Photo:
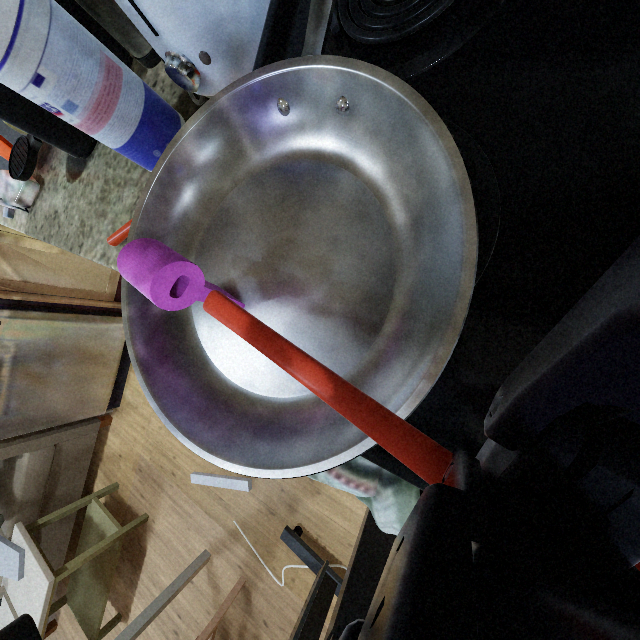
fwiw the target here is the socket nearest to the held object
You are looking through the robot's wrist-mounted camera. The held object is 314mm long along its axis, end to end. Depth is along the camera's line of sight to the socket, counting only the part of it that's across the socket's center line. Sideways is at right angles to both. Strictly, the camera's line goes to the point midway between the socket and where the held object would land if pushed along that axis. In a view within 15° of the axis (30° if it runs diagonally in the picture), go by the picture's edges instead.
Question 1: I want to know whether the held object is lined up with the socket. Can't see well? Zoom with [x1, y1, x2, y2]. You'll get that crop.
[130, 240, 250, 360]
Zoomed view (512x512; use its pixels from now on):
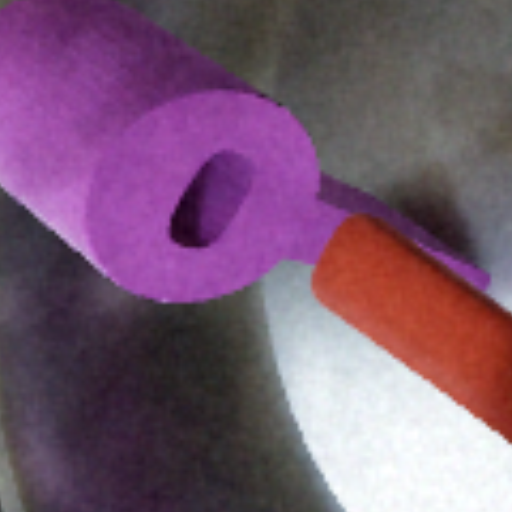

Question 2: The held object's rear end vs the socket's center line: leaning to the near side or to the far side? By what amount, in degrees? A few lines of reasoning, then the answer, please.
If it were straight, the held object would be seen about 45° from end-on
It's seen about 35° from end-on
Its rear end leans 45 - 35 = 10° to the near side, so its leading end points to the far side
Answer: 10° to the near side

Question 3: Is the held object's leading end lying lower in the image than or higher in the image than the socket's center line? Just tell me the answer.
higher

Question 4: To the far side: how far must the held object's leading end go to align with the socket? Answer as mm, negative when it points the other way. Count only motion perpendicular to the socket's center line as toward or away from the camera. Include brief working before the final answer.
Leading end at [335, 249], socket at [212, 200]
Gap along the axis ≈ 21.2 mm
Pushed straight in, it lands at [260, 195]
Its miss has a component of 31.8 px to the far side
Scale that way ≈ 5.1 px/mm
Offset = 31.8 / 5.1 = 6.2 mm
Answer: -6.2

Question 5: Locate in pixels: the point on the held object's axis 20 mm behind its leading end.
[400, 296]

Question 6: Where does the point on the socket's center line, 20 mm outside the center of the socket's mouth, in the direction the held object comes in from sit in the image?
[284, 253]

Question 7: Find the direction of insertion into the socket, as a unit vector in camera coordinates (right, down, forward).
[-0.79, -0.48, 0.37]

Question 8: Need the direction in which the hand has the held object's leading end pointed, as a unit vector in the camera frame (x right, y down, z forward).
[-0.75, -0.41, 0.52]

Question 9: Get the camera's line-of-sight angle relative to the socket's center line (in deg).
39
